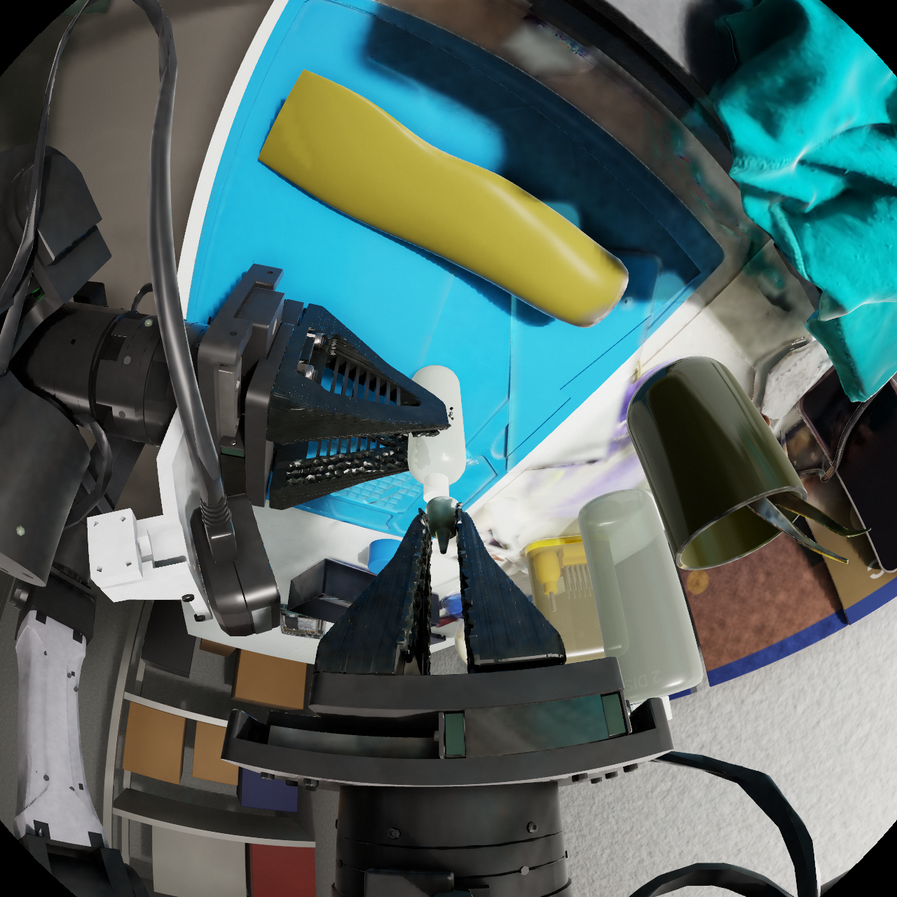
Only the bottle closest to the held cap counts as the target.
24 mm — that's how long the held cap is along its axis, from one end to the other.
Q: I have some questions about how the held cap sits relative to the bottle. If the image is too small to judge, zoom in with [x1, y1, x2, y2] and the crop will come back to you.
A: [380, 470, 520, 610]
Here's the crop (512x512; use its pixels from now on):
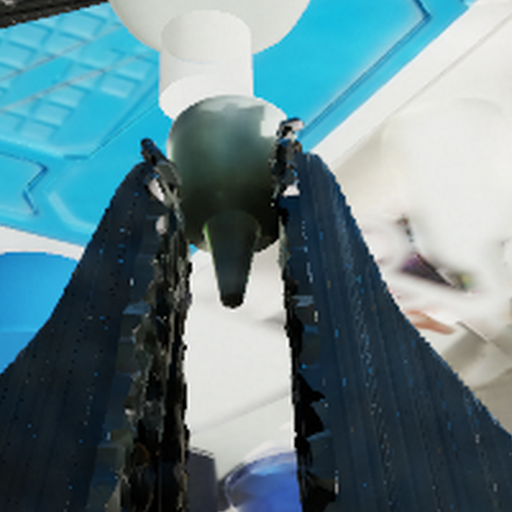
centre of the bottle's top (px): x=206, y=101
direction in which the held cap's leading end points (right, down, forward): [-0.02, -0.56, 0.83]
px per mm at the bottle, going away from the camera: 4.9
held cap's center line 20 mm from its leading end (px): x=233, y=273
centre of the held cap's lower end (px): x=231, y=142
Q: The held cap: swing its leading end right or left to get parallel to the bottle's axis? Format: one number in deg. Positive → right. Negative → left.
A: -1
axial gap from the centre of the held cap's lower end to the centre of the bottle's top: 5.3 mm
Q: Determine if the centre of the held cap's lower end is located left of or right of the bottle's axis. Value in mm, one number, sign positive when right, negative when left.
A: +2.8
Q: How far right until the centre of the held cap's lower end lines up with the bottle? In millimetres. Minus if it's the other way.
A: -2.8
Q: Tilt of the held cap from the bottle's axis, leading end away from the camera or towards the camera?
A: away
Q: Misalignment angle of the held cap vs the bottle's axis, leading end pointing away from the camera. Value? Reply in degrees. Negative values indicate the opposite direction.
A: +14
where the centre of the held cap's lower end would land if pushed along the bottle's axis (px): x=230, y=103
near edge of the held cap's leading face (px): x=231, y=92
